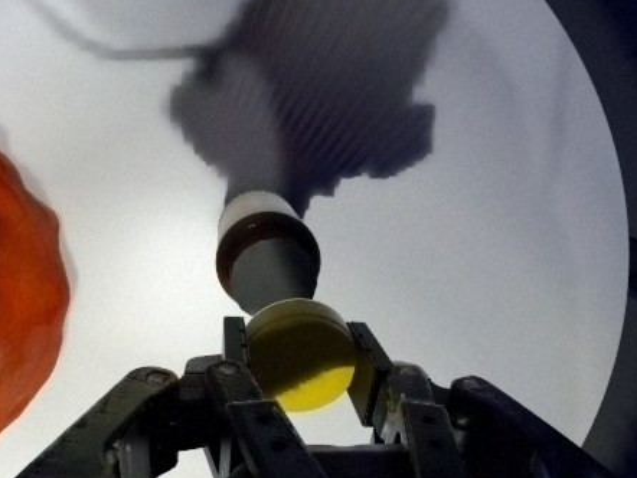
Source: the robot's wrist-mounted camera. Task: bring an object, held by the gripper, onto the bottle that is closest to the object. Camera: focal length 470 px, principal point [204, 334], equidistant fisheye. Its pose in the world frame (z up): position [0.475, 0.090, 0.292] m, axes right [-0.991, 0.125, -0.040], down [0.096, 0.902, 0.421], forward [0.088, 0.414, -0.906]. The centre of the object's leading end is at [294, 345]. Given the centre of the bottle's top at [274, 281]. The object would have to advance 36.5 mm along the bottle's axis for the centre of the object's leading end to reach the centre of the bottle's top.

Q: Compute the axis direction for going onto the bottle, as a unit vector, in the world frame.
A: [0.00, 0.00, -1.00]
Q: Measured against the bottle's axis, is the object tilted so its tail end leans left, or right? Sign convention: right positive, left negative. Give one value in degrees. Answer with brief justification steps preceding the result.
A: Leading end at [294, 345]
10 mm back along its center line: [298, 363]
If it were straight, that would be at [298, 359]
The difference has a component of 1.8 px left
At about 2.95 px/mm, that's 1.8 / 2.95 = 0.6 mm
Its tail end leans asin(0.6 / 10) = 3° that way, so its leading end points right
Answer: -3
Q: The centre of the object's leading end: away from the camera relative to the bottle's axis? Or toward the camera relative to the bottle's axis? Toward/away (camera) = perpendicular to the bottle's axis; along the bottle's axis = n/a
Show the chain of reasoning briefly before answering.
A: Leading end at [294, 345], bottle at [274, 281]
Gap along the axis ≈ 36.5 mm
Pushed straight on, it lands at [283, 307]
Its miss has a component of 27.5 px away from the camera
Scale that way ≈ 2.21 px/mm
Offset = 27.5 / 2.21 = 12.4 mm
Answer: Away
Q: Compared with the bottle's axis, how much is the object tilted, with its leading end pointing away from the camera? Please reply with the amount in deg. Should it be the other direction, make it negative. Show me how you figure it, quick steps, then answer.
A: If it were straight, the object would be seen about 28° from end-on
It's seen about 39° from end-on
Its tail end leans 39 - 28 = 11° away from the camera, so its leading end points toward the camera
Answer: -11
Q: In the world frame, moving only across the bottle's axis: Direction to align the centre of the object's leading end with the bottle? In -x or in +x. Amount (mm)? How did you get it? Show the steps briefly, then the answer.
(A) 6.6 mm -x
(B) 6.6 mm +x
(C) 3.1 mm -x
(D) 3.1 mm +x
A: Move right ≈ -0.5 mm, along [-0.98, -0.21, 0.00]
Move away from the camera ≈ -12.4 mm, along [-0.21, 0.98, 0.00]
x: -0.5 × -0.98 + -12.4 × -0.21 = 3.1 mm
Answer: D
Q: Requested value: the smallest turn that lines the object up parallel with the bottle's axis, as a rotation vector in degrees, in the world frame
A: [12, -1, 0]
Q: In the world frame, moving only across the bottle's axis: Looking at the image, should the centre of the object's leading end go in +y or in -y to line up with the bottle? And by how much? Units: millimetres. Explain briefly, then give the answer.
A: Move right ≈ -0.5 mm, along [-0.98, -0.21, 0.00]
Move away from the camera ≈ -12.4 mm, along [-0.21, 0.98, 0.00]
y: -0.5 × -0.21 + -12.4 × 0.98 = -12.0 mm
Answer: -y, 12.0 mm
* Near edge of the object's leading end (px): [280, 301]
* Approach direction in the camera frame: [0.04, -0.42, 0.91]
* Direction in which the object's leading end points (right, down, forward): [0.03, -0.60, 0.80]
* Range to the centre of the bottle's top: 19.7 cm
